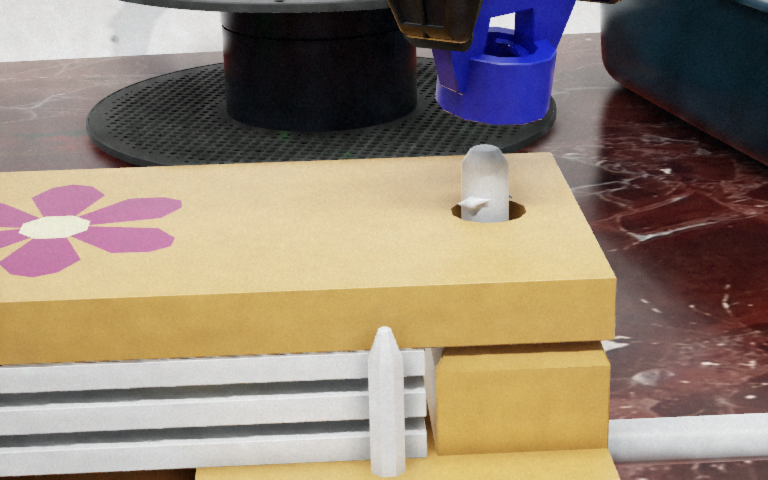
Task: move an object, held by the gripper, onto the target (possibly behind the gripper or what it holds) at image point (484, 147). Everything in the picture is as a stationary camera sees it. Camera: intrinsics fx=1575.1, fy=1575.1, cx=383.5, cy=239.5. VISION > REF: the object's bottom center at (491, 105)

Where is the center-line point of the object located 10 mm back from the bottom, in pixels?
(497, 55)
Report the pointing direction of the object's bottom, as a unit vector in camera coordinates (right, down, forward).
[-0.08, 0.90, 0.43]
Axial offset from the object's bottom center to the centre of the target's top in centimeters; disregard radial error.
0.86 cm
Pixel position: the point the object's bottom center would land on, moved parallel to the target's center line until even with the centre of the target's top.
(491, 149)
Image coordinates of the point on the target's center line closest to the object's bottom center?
(484, 104)
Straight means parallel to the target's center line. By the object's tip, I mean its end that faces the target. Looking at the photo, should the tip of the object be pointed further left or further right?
It should be pointed further right.
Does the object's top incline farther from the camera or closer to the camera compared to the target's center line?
closer
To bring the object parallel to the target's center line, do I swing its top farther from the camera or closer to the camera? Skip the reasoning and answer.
farther
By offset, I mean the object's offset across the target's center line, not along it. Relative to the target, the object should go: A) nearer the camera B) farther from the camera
B
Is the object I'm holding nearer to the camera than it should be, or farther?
It's nearer than it should be.
